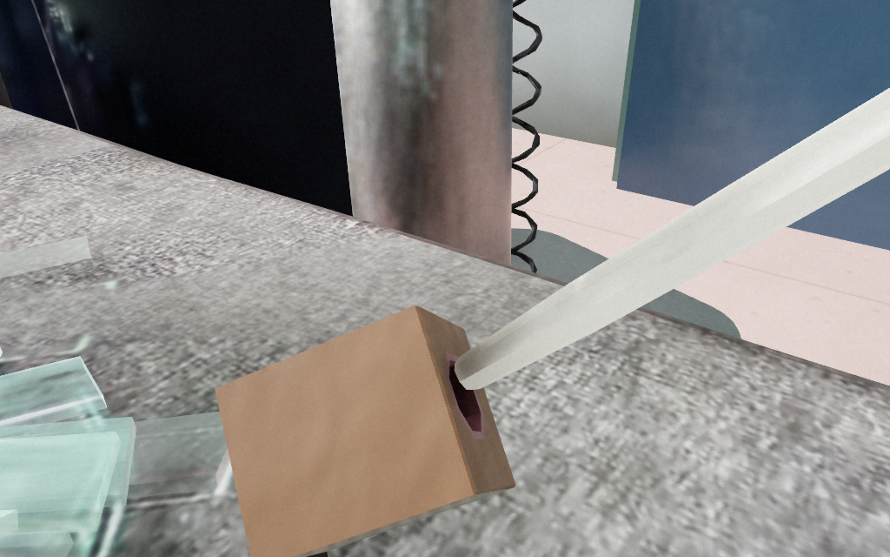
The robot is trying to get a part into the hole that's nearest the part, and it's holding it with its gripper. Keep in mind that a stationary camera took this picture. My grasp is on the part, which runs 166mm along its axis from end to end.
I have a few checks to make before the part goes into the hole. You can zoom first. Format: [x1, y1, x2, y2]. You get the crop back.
[380, 220, 660, 500]
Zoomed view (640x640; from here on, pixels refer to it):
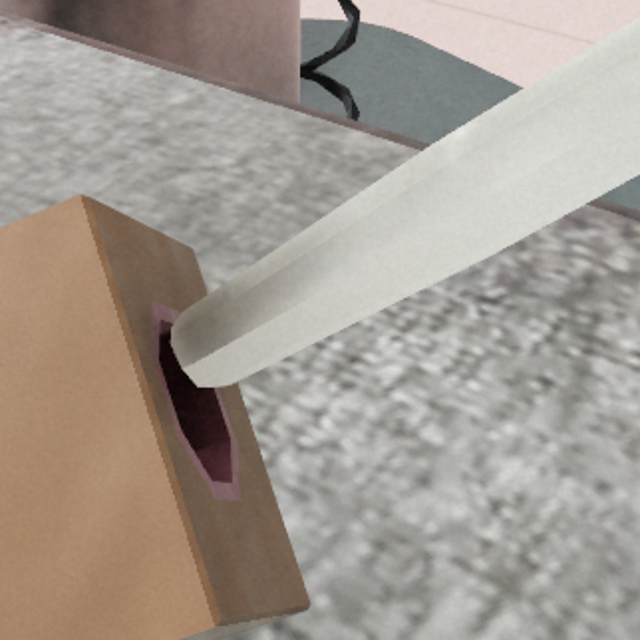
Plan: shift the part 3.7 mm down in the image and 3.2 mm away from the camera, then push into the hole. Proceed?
Not yet. Swing the part's back end 9° down in the image and 6° away from the camera, pivoting on its leading end. Then make that move, and slide it straight in.
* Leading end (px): [189, 358]
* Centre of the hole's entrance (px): [196, 401]
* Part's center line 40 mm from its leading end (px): [599, 119]
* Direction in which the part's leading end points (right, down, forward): [-0.80, 0.51, 0.30]
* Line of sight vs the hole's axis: 75°
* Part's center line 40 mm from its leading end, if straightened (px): [635, 186]
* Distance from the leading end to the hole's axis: 4.9 mm
